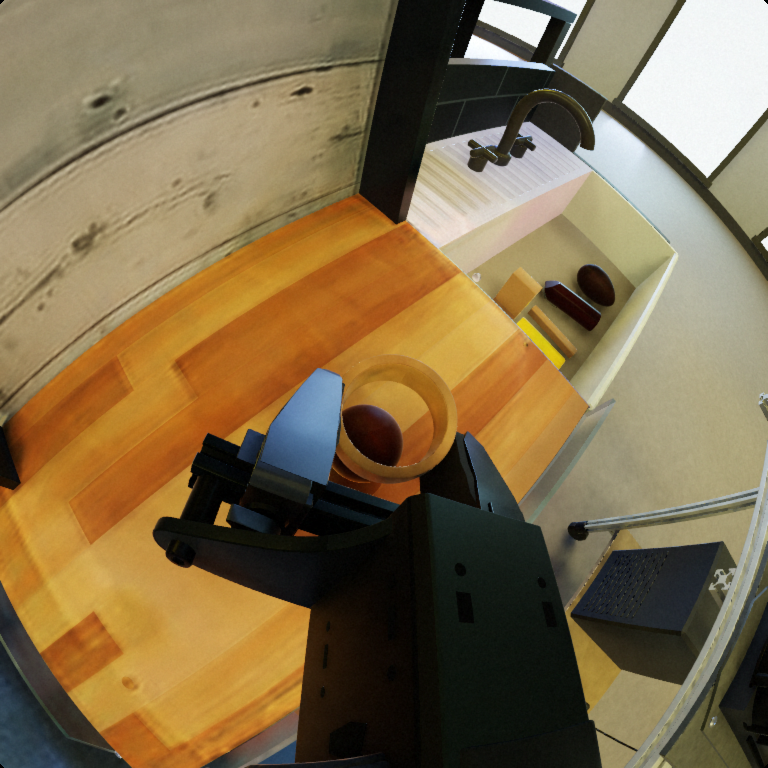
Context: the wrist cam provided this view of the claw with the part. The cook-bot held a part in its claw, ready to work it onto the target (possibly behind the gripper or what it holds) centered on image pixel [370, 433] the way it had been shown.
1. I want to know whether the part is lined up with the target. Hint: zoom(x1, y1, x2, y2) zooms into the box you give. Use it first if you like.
zoom(290, 300, 480, 490)
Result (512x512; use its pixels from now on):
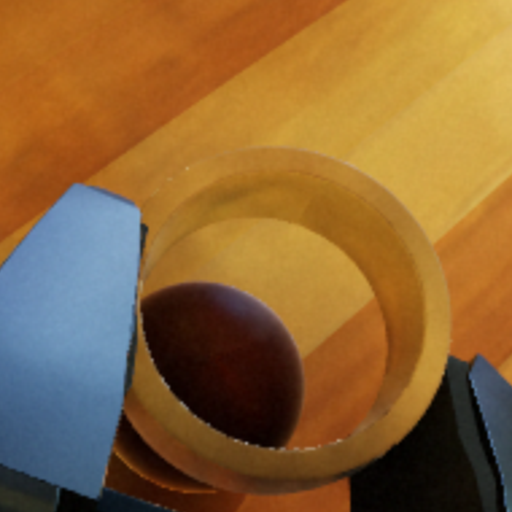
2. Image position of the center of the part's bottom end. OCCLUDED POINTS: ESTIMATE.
[262, 338]
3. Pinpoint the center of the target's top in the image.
[215, 358]
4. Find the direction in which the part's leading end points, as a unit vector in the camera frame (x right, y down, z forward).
[-0.17, 0.36, 0.92]
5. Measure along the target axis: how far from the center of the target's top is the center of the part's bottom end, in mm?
3.0 mm
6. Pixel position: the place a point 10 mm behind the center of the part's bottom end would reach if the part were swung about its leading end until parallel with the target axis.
[277, 316]
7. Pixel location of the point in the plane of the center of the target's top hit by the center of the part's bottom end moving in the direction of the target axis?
[257, 344]
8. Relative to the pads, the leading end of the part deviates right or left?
right
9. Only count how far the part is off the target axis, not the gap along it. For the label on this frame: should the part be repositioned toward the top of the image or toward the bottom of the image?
Bottom
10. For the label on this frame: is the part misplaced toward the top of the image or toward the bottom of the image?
Top
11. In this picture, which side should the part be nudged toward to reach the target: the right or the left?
It should be nudged toward the left.
